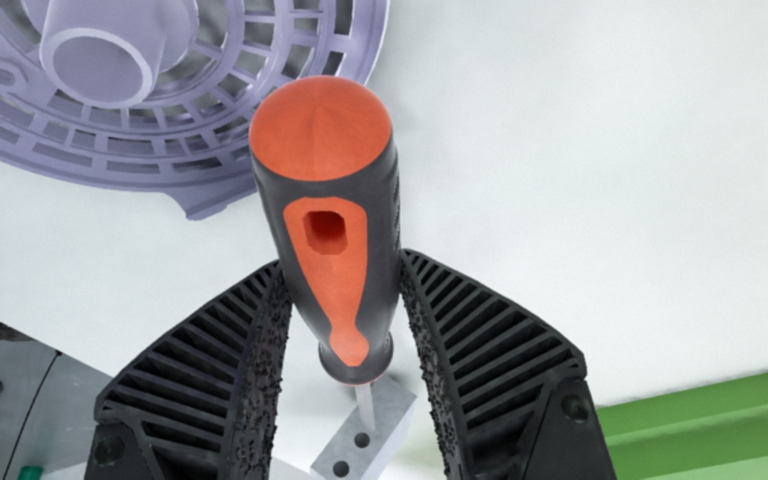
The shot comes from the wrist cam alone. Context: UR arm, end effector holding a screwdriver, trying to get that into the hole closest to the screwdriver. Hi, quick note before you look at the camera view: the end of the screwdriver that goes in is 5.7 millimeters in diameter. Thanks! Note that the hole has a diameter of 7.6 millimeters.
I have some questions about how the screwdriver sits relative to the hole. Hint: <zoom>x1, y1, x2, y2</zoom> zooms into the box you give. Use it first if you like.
<zoom>330, 380, 430, 480</zoom>
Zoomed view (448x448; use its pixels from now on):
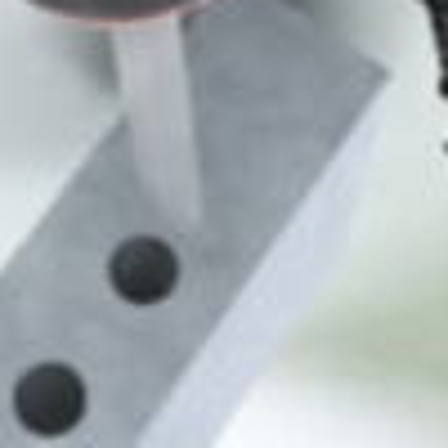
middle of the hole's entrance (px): (143, 269)
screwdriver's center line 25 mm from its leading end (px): (166, 161)
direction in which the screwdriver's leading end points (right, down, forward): [0.02, 0.57, 0.82]
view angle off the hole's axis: 22°
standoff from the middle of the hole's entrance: 8 mm
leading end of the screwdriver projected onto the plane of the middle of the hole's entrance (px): (173, 262)
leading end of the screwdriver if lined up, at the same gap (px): (147, 239)

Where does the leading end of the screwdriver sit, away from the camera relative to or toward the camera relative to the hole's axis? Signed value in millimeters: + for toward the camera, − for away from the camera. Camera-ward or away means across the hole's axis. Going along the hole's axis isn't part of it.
-1

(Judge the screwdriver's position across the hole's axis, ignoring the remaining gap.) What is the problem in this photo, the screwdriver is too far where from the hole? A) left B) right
B

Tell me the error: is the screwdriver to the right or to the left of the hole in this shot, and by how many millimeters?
To the right, 3 millimeters

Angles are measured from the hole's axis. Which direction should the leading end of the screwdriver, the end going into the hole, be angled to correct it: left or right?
left

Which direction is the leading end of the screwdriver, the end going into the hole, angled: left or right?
right

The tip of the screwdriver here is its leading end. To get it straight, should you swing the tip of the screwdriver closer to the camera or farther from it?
closer

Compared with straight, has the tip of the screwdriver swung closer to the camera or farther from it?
farther
